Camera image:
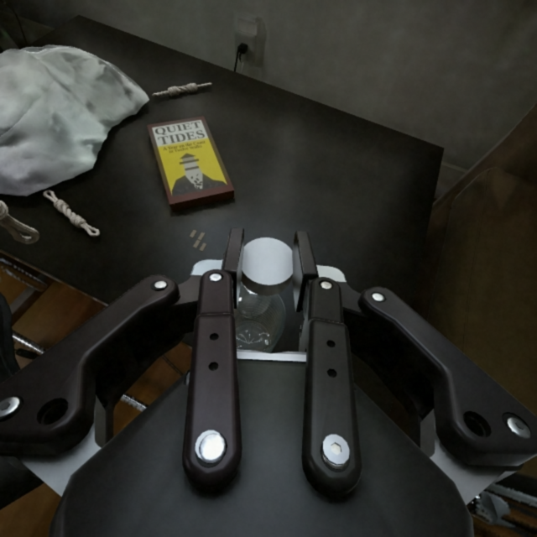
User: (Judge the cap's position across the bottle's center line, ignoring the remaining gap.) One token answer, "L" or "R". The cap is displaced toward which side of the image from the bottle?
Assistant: R

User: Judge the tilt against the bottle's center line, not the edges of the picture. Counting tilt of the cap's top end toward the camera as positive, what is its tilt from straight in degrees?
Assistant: -7°

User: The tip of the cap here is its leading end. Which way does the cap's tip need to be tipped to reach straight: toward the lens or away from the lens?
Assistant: Away from the lens, by 7°.

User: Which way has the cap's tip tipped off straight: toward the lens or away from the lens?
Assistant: Toward the lens, by 7°.
